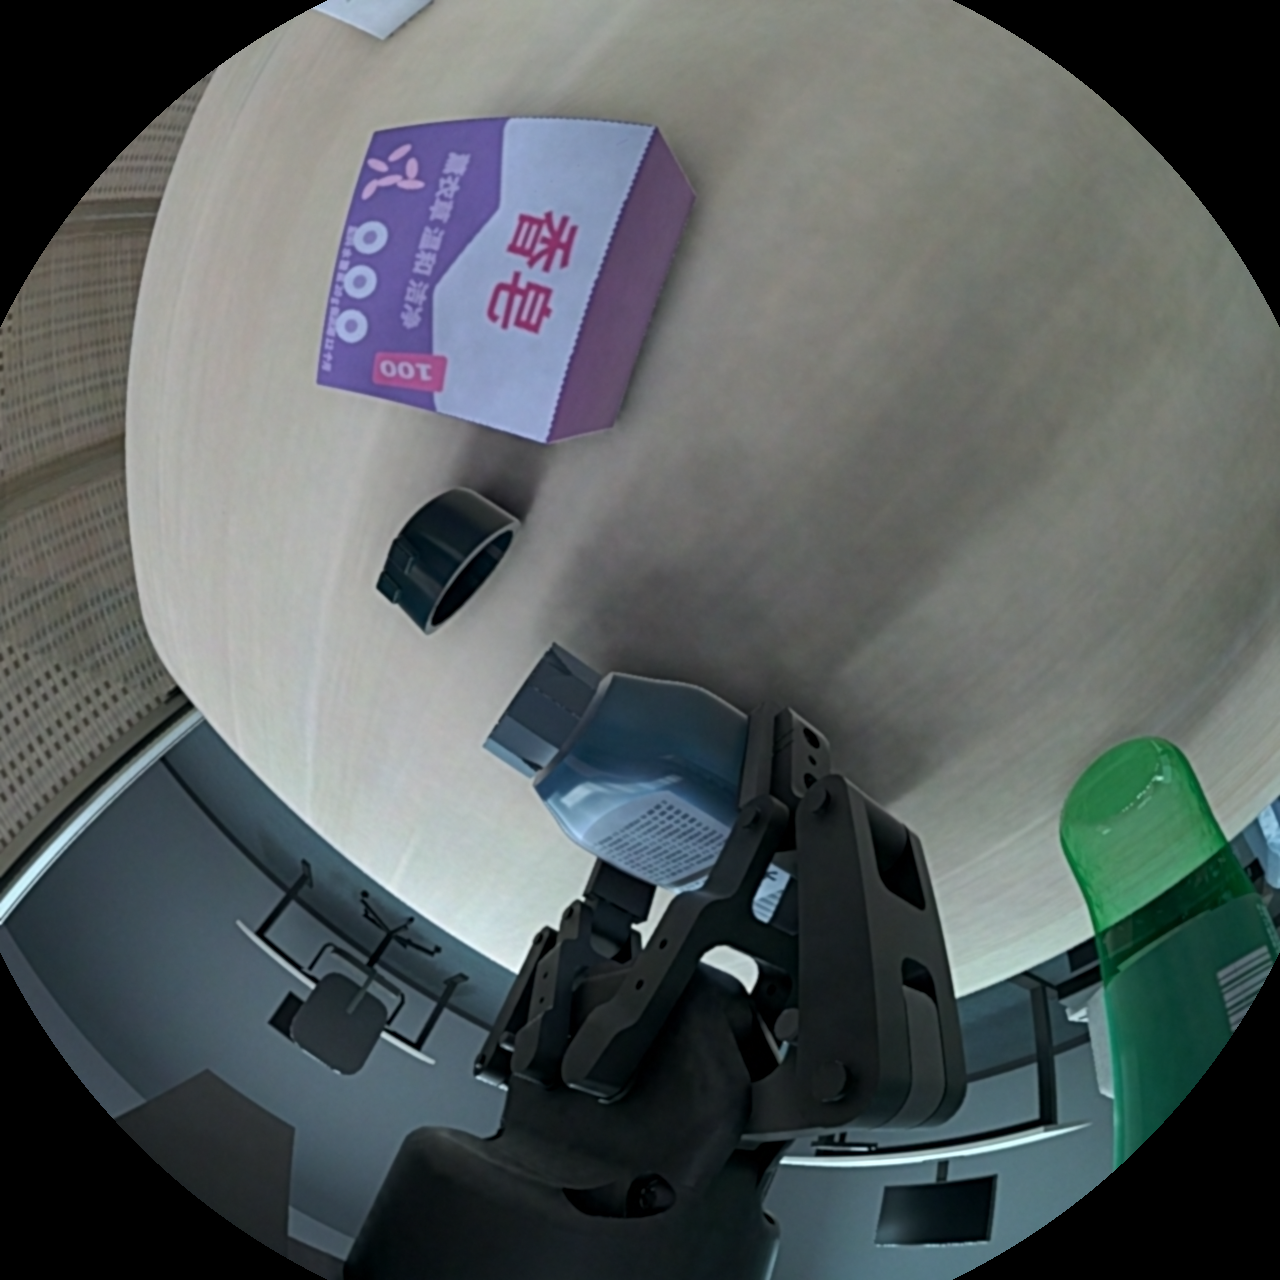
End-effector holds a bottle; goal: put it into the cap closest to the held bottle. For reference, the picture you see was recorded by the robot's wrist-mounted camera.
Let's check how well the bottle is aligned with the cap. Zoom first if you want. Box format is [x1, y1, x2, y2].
[250, 330, 840, 920]
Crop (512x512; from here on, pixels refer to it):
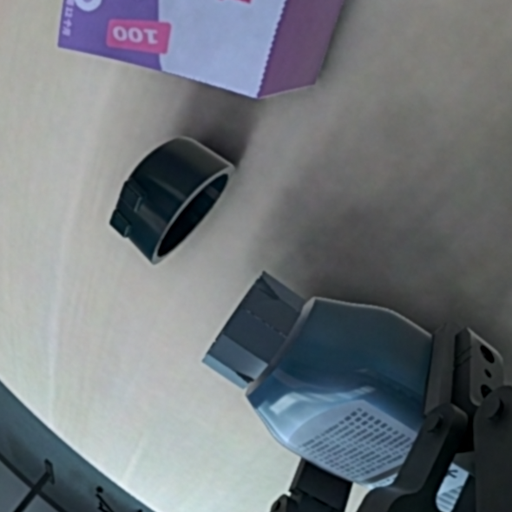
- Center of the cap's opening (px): (193, 215)
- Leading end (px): (231, 315)
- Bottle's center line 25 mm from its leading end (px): (295, 359)
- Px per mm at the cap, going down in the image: 3.1
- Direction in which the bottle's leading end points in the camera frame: [-0.79, -0.59, -0.16]
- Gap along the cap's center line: 30.1 mm
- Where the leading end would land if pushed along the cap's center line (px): (160, 253)
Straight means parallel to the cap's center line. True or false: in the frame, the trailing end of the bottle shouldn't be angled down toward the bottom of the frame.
False
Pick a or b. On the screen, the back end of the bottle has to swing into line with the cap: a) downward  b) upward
a
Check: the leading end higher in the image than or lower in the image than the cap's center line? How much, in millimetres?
16.1 mm lower
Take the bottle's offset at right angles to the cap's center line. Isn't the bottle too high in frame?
No
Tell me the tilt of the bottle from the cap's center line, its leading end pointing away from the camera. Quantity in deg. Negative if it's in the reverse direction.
-1
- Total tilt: 4°
